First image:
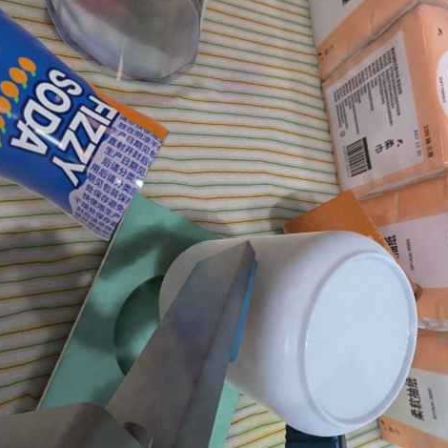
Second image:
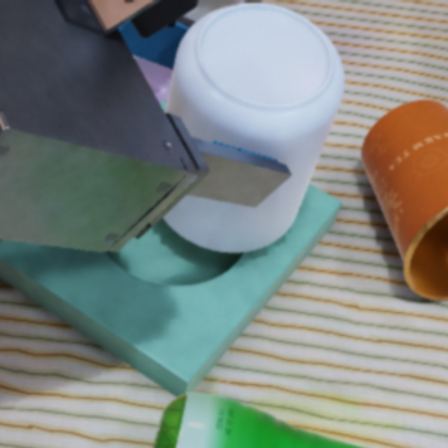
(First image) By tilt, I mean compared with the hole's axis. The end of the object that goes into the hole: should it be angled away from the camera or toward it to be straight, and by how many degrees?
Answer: Away from the camera, 4°
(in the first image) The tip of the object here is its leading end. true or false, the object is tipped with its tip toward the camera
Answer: true
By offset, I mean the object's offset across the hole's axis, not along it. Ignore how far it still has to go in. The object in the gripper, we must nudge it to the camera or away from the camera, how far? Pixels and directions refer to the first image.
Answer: To the camera, 17.3 mm.
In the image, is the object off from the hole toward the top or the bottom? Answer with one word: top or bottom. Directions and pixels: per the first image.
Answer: top
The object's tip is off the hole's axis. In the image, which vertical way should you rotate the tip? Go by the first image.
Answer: Down
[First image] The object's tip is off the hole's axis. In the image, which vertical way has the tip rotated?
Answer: Up
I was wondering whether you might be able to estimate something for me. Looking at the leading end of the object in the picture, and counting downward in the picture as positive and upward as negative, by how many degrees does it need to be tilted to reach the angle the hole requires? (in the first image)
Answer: +6°
